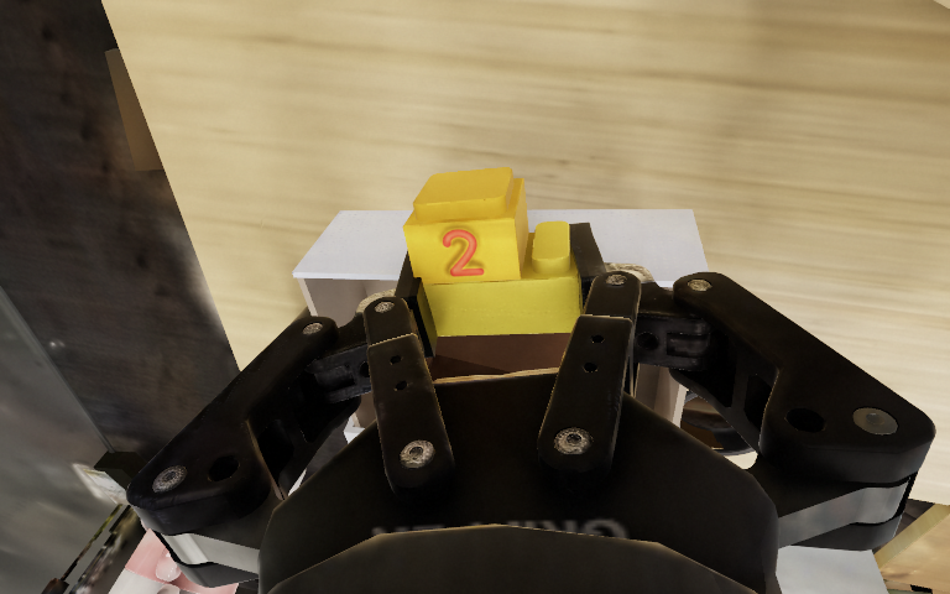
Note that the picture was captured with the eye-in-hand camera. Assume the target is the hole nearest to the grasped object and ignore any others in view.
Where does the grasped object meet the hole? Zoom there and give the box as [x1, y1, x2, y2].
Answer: [250, 90, 690, 530]
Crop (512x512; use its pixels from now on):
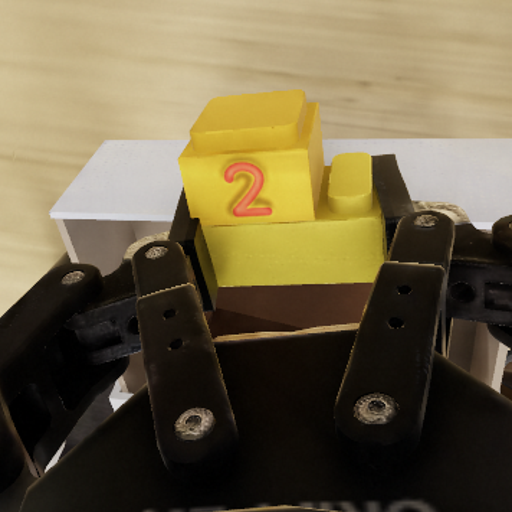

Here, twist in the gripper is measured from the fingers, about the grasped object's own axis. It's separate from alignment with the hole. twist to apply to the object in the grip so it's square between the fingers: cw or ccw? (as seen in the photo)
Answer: ccw

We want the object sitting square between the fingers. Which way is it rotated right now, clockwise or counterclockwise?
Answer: Right now it's rotated clockwise, by 7°.

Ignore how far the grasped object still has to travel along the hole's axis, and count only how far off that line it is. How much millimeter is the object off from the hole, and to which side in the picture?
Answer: 1.0 mm to the left

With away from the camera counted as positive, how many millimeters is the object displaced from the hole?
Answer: 4.8 mm

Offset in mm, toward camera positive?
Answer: -4.8 mm

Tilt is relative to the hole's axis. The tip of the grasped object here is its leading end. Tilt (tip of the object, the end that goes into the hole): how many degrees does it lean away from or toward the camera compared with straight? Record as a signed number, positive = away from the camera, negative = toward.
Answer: -6°

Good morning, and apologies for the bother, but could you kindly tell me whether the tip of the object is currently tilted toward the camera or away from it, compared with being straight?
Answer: Toward

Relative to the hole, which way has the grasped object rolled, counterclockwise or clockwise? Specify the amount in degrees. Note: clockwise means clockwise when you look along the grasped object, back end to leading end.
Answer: counterclockwise, 1°

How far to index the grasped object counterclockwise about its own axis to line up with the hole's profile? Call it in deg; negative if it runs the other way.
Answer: -1

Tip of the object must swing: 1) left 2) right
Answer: 1

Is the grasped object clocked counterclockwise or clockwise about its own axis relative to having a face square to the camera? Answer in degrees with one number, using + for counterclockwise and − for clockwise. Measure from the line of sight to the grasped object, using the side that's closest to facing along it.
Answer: -10

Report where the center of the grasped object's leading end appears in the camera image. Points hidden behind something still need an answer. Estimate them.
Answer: [299, 252]

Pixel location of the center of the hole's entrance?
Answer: [274, 361]

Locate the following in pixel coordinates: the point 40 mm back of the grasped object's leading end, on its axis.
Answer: [281, 118]

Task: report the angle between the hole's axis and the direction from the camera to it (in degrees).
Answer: 39°

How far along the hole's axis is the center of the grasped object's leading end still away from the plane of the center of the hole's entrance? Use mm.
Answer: 43.5 mm

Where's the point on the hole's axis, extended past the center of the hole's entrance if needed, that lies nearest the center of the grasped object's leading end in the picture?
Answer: [300, 264]

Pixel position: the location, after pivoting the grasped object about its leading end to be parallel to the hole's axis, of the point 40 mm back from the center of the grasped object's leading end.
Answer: [330, 130]

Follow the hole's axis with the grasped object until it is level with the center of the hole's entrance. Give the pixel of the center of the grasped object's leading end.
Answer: [274, 349]
